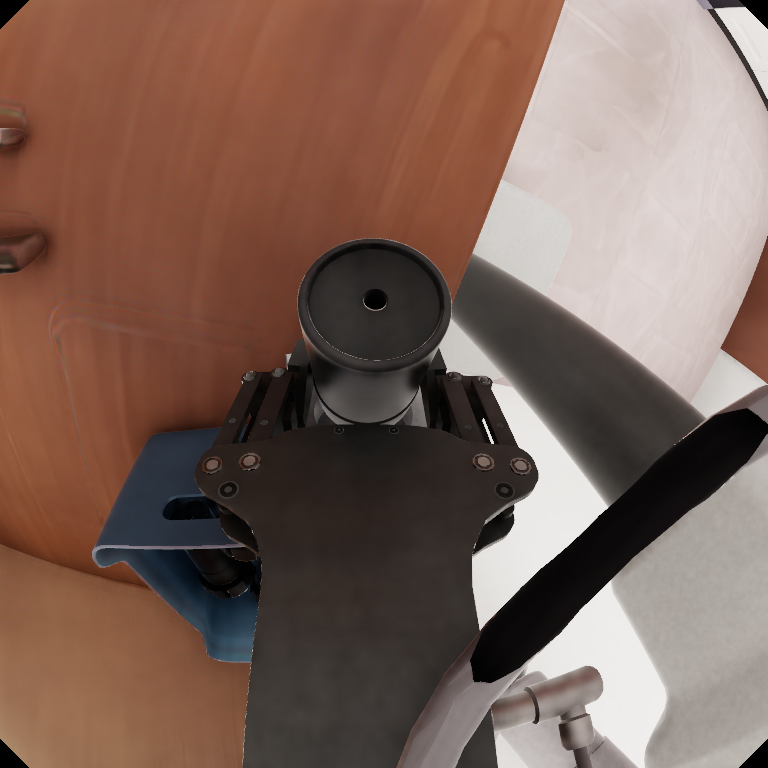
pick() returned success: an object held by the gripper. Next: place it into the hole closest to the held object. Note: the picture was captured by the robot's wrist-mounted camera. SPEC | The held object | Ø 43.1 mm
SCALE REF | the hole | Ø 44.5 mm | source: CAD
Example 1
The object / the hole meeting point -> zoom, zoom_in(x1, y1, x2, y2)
zoom_in(200, 70, 640, 510)
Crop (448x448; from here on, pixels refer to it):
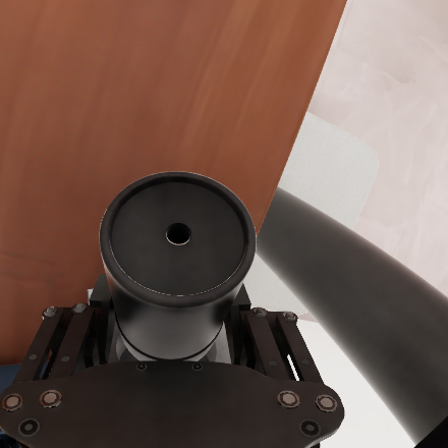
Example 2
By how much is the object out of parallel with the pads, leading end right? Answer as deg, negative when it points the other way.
-1
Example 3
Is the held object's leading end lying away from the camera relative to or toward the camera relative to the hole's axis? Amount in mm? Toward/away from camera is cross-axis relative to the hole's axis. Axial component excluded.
away, 6.7 mm
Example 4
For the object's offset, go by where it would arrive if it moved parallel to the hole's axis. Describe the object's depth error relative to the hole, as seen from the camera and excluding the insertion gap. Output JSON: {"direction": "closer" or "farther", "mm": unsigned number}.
{"direction": "farther", "mm": 6.7}
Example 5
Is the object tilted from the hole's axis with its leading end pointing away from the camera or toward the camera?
away
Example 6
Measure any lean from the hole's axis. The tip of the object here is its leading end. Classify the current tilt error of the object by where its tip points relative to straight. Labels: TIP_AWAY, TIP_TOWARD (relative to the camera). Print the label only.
TIP_AWAY
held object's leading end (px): x=168, y=321
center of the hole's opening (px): x=166, y=346
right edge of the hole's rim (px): x=216, y=351
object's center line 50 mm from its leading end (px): x=173, y=272
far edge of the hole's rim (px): x=170, y=311
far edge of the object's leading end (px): x=173, y=276
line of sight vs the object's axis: 18°
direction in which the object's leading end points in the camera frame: [-0.08, 0.30, 0.95]
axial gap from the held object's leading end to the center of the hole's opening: 9.3 mm
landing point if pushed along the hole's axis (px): x=167, y=335
